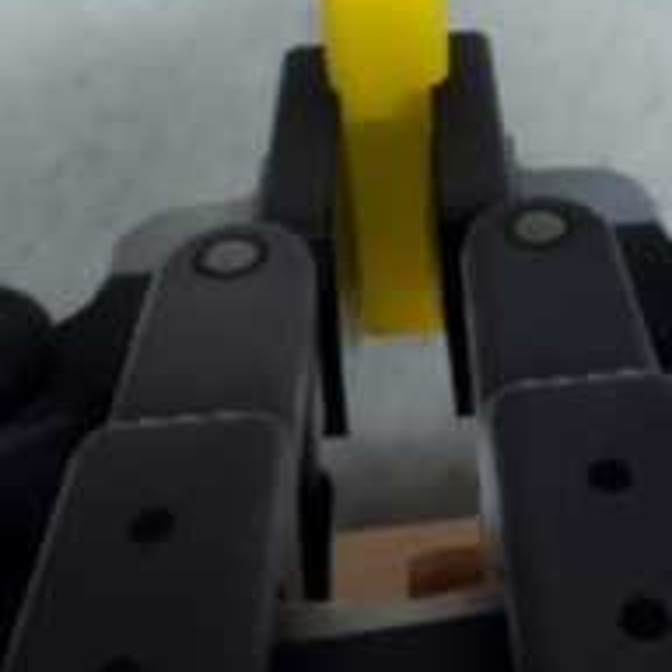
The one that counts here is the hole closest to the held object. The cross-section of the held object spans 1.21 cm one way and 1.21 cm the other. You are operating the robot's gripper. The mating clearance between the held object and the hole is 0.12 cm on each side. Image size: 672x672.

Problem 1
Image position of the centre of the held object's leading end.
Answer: (407, 302)

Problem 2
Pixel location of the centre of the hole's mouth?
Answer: (469, 574)

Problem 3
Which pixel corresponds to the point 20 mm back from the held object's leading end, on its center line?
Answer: (397, 178)

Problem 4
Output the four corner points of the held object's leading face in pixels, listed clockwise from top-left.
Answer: (358, 268), (451, 260), (458, 339), (359, 348)

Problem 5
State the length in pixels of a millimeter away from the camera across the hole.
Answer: 4.1

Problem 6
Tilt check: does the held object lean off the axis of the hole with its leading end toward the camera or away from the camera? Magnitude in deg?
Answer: away, 36°

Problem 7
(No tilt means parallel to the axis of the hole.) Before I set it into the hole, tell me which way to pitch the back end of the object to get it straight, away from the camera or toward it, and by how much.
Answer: Away from the camera by 36°

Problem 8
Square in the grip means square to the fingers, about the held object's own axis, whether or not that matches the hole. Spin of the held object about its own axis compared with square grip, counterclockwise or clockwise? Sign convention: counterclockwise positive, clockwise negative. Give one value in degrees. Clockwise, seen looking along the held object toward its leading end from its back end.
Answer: 0

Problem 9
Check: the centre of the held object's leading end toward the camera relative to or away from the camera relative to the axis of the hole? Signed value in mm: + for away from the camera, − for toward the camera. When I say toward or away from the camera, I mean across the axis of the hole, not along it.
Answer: -0.1

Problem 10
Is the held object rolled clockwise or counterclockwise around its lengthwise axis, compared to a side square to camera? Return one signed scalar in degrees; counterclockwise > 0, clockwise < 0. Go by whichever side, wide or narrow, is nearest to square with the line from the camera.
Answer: -2
